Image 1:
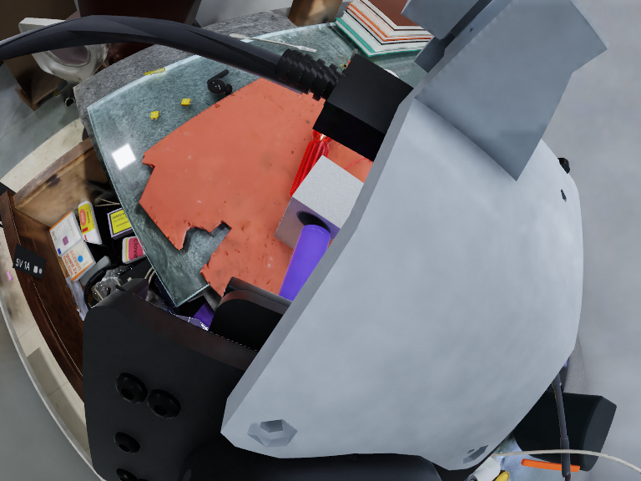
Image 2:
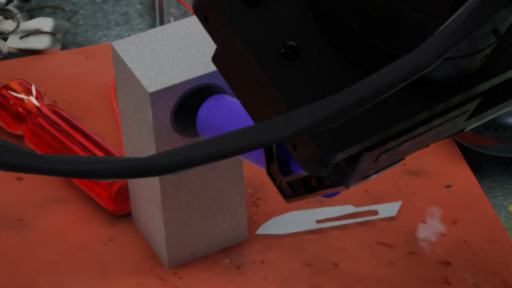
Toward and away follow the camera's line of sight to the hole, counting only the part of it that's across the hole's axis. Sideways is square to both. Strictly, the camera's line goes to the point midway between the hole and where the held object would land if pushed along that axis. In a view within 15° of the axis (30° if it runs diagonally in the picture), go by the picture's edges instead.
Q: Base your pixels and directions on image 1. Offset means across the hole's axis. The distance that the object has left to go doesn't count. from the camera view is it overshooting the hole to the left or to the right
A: to the right

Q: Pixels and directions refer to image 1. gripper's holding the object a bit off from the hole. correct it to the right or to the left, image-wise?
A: to the left

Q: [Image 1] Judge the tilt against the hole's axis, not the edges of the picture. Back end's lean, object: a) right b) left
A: a

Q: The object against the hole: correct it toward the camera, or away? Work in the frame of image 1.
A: toward the camera

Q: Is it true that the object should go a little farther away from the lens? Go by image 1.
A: No

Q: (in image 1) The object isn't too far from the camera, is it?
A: Yes, it is.

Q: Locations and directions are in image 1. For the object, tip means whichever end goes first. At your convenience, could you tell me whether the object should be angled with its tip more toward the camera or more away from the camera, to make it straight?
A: Toward

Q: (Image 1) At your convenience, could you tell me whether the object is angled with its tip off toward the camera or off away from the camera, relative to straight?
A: Away

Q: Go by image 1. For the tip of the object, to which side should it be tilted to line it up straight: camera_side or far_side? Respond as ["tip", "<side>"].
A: ["tip", "camera_side"]
